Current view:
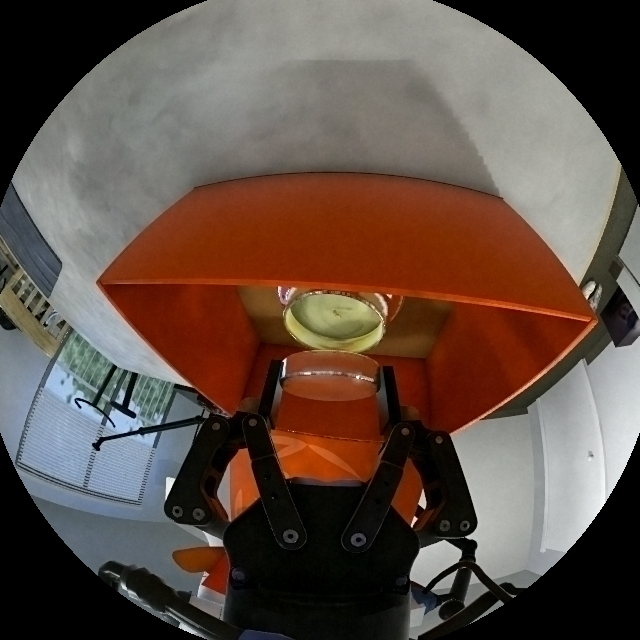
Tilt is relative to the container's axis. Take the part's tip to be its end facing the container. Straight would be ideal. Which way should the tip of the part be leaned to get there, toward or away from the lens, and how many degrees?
Away from the lens, 6°
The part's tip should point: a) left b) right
b
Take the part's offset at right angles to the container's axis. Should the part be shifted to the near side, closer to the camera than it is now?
Yes
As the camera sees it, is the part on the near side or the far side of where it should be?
the far side
